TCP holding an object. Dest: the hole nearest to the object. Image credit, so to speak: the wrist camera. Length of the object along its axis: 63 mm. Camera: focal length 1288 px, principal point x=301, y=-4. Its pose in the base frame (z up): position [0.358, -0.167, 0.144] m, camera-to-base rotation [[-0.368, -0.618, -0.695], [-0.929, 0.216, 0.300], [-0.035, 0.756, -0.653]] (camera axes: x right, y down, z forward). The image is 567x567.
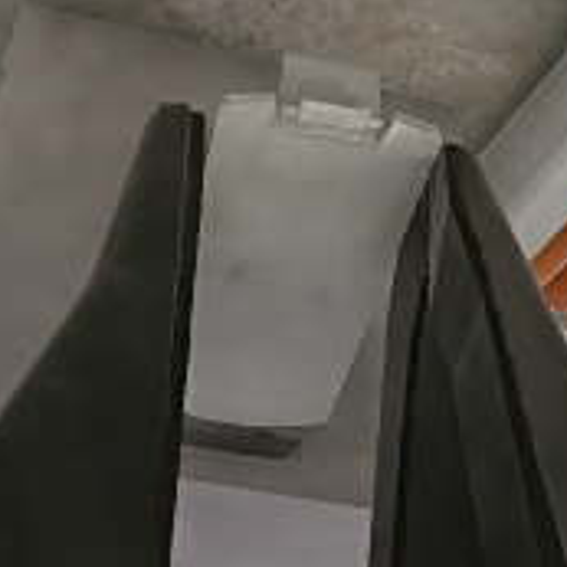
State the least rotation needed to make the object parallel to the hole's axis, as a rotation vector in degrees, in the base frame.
[-6, -7, -8]
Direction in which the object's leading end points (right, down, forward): [-0.20, 0.74, 0.64]
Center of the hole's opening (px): x=216, y=436
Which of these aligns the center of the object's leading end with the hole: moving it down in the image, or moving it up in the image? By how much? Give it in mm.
Up, 1.6 mm
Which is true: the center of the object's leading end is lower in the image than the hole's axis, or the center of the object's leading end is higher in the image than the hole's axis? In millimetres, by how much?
Lower, 1.6 mm
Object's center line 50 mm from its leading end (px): x=312, y=179
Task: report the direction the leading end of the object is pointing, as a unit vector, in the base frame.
[-0.83, 0.54, 0.15]
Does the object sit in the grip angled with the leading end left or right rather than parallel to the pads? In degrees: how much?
Right, 0.3°
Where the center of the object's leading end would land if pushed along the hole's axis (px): x=212, y=446
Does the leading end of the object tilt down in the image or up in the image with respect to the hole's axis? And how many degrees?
Down, 8.9°
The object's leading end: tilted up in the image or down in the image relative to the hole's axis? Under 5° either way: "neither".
Down
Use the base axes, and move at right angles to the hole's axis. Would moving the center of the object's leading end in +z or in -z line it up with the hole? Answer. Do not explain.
-z
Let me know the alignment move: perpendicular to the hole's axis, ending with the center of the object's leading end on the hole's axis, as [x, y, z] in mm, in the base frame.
[-0.3, -0.3, -1.6]
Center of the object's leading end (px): x=236, y=416
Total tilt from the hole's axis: 11.5°
